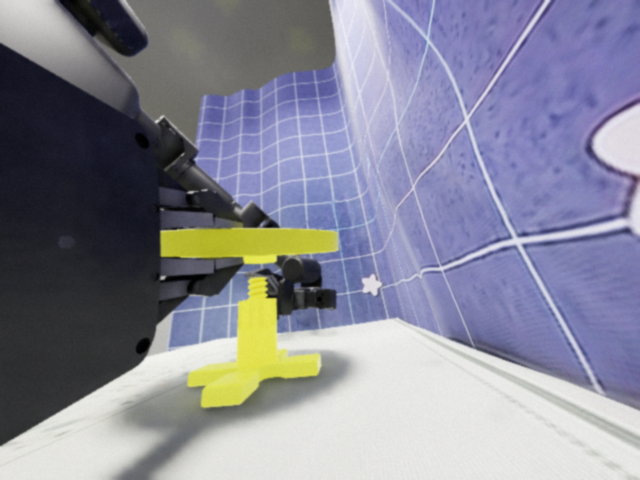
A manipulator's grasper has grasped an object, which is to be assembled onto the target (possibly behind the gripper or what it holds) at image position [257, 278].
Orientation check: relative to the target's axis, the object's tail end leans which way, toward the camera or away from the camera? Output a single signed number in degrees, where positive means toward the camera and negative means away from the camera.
19
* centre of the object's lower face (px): (259, 262)
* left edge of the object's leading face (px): (241, 263)
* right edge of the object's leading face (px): (276, 261)
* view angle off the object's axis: 85 deg
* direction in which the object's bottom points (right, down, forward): [0.02, 1.00, -0.02]
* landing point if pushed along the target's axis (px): (259, 278)
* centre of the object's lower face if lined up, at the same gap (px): (257, 262)
